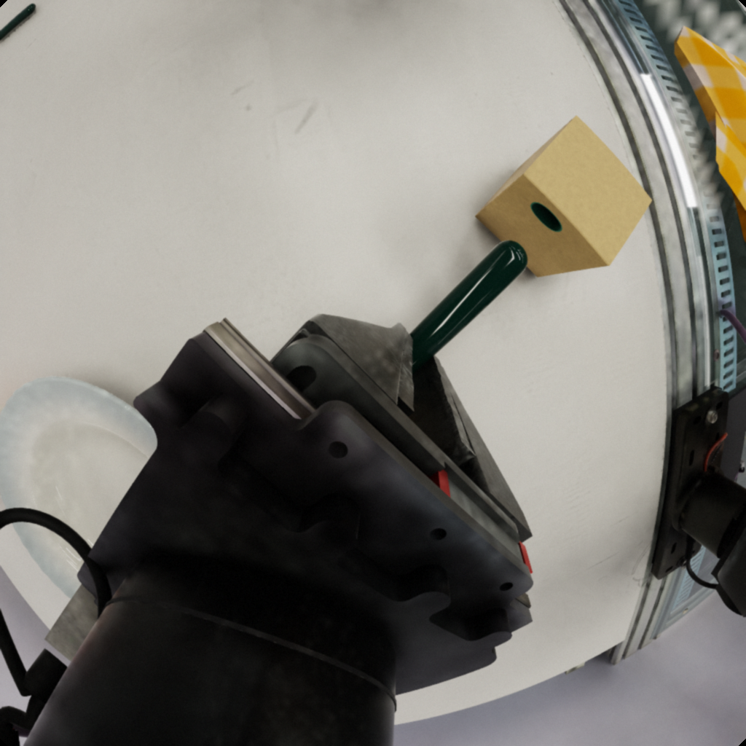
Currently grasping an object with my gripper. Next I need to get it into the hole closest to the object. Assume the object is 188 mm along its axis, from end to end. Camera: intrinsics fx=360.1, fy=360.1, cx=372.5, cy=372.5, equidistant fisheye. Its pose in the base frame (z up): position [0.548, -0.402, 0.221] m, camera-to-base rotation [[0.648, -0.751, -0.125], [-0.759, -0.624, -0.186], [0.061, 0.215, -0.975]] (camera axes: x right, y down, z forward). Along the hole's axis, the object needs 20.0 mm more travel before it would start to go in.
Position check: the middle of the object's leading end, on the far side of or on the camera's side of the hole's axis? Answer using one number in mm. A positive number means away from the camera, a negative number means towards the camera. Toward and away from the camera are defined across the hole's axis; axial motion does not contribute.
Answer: -3.0
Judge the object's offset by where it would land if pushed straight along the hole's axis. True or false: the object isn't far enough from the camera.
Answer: True
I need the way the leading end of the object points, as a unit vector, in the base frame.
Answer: [1.00, -0.08, 0.04]
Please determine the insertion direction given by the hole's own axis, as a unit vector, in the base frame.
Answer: [1.00, 0.00, 0.00]
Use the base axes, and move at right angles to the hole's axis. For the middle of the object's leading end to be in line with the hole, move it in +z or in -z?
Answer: -z
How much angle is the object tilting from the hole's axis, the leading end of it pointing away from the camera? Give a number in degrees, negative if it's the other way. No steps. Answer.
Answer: -1
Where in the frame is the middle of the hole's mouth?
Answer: [546, 217]
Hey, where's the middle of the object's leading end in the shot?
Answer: [520, 247]
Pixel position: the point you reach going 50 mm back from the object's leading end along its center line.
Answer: [430, 335]
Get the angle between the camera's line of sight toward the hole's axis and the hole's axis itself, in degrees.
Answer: 60 deg
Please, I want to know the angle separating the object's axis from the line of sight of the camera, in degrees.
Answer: 68 deg
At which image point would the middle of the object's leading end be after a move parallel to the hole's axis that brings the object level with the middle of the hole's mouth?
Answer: [548, 214]
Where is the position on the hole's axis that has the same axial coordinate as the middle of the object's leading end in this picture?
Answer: [519, 250]
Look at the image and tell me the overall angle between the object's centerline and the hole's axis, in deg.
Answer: 5 deg
